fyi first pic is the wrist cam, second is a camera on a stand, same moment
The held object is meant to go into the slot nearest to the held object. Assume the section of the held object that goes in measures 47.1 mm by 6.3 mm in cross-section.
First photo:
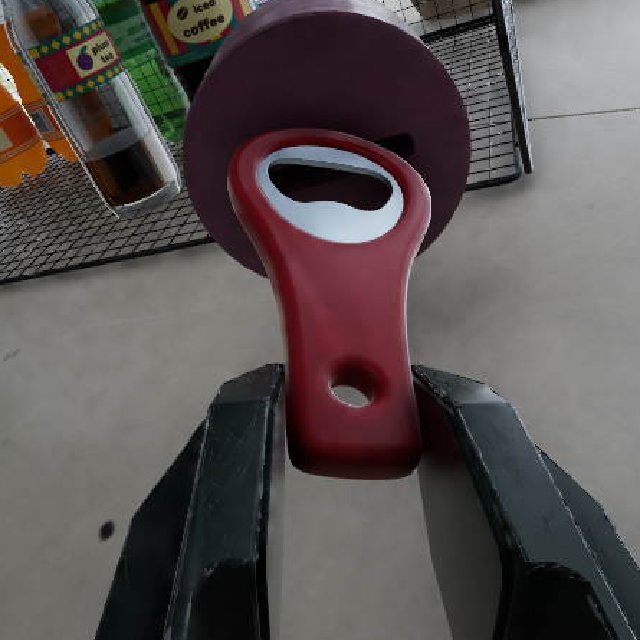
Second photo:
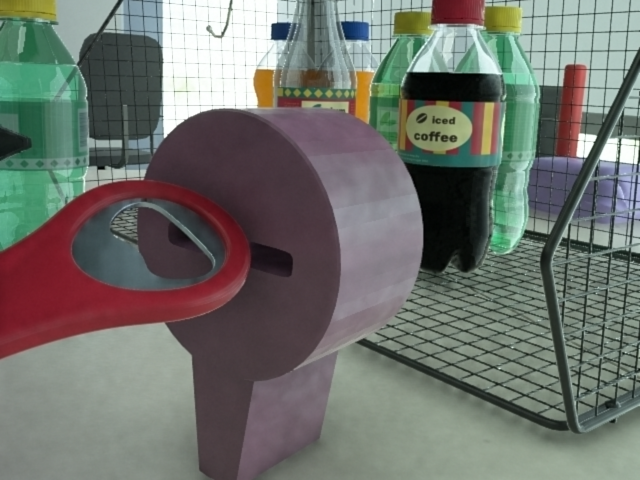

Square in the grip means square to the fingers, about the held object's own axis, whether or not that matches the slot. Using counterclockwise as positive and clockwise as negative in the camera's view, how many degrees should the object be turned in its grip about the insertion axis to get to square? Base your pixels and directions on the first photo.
+11°
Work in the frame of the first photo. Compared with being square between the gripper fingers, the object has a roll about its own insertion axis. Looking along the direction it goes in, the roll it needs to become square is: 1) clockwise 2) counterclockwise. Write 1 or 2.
2
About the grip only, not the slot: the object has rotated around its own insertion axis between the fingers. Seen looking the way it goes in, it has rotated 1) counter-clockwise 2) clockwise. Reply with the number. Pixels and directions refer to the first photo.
2
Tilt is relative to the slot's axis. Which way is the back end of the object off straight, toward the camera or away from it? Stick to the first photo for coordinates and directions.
Away from the camera, by 11°.
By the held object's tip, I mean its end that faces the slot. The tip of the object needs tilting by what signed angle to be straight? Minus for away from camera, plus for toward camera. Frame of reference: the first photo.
-11°
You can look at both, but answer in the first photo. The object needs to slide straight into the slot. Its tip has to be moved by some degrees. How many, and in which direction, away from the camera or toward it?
11 degrees, away from the camera.
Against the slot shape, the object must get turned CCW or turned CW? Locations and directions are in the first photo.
CCW
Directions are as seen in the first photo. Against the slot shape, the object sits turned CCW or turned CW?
CW
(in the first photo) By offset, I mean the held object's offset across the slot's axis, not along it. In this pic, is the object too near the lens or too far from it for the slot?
Too near
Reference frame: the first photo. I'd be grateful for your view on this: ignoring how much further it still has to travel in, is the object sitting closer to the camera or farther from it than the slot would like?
closer
